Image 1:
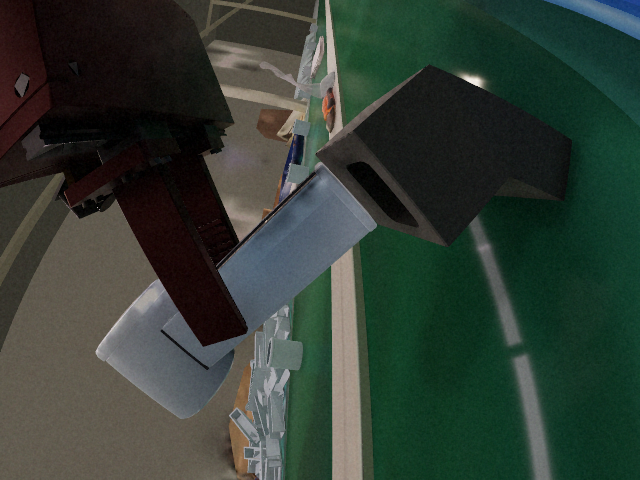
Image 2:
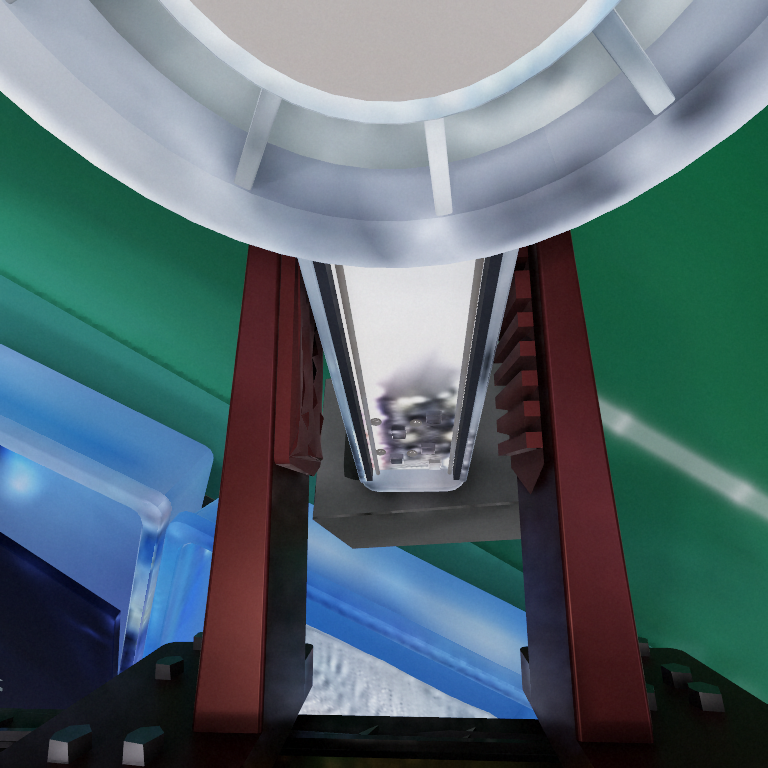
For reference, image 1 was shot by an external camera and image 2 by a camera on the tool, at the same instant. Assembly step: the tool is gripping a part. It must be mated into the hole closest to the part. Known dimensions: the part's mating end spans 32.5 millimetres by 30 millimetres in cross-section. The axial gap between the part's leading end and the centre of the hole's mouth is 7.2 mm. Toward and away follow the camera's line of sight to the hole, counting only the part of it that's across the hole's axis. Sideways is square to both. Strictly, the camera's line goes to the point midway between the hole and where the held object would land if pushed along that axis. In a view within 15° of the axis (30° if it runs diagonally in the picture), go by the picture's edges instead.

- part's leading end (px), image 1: [348, 191]
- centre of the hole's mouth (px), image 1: [380, 194]
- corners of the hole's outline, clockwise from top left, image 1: [343, 165], [365, 160], [423, 229], [391, 220]
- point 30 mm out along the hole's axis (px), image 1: [326, 248]
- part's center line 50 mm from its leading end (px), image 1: [262, 269]
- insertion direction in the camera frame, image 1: [0.72, -0.70, 0.02]
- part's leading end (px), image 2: [412, 440]
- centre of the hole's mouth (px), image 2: [390, 429]
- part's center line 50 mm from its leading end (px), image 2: [409, 332]
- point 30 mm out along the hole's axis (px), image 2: [361, 380]
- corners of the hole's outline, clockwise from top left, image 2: [348, 392], [434, 379], [439, 472], [342, 482]
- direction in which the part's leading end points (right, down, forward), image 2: [0.06, 0.55, 0.83]
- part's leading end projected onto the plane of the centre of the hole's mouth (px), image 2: [417, 450]
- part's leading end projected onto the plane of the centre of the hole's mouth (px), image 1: [360, 179]
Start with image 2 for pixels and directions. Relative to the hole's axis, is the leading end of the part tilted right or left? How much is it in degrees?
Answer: left, 11 degrees
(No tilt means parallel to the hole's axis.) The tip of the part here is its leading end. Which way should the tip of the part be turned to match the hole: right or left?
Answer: Right
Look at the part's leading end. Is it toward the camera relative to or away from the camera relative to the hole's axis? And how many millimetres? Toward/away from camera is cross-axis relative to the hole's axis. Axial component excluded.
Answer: toward, 11.3 mm
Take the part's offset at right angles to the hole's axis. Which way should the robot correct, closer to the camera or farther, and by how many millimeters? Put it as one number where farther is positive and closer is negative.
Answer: +11.3 mm
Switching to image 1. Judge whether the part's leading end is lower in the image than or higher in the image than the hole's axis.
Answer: higher
